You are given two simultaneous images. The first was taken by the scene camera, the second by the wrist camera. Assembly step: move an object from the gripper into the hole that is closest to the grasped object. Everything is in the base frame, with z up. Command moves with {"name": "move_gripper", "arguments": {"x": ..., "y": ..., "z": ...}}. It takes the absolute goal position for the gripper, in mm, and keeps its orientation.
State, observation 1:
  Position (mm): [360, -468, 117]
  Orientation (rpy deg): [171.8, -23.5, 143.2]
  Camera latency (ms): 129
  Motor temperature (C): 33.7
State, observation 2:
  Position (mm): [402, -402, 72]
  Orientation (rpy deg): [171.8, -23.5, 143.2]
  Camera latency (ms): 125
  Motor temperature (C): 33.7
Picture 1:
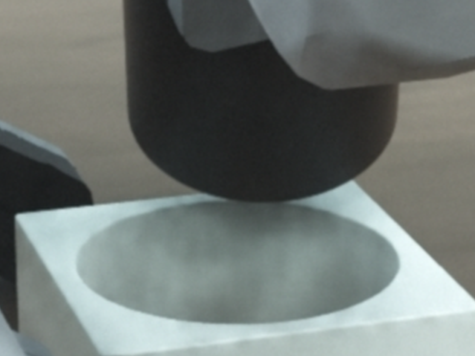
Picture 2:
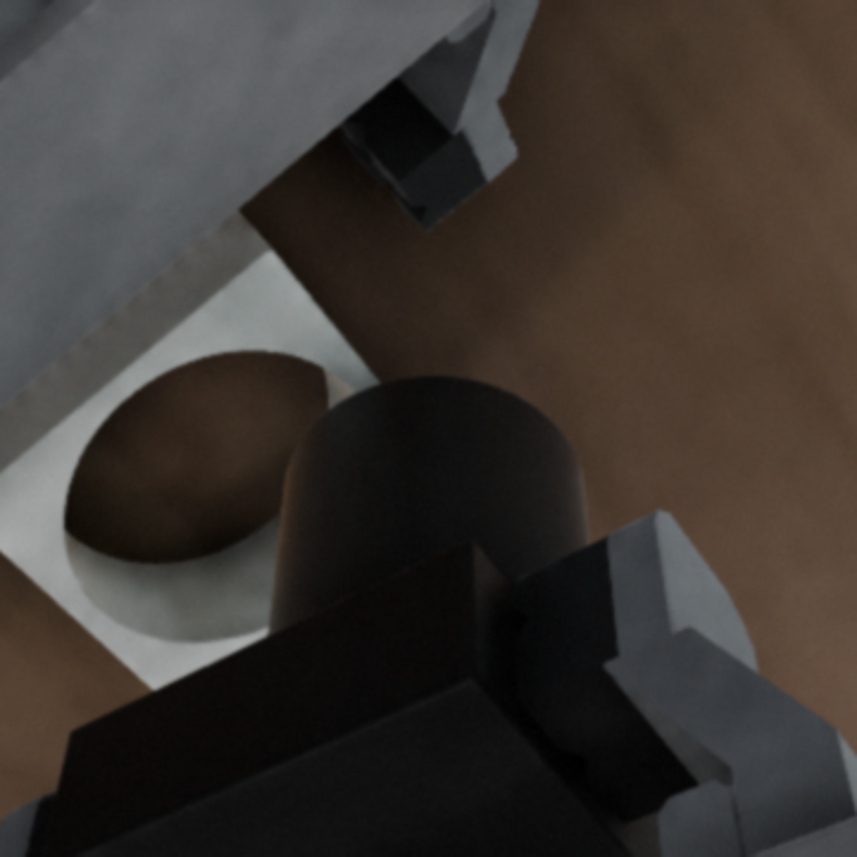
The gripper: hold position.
{"name": "move_gripper", "arguments": {"x": 402, "y": -402, "z": 72}}

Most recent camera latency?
125 ms

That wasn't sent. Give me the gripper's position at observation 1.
[360, -468, 117]

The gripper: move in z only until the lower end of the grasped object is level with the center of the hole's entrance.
{"name": "move_gripper", "arguments": {"x": 402, "y": -402, "z": 59}}
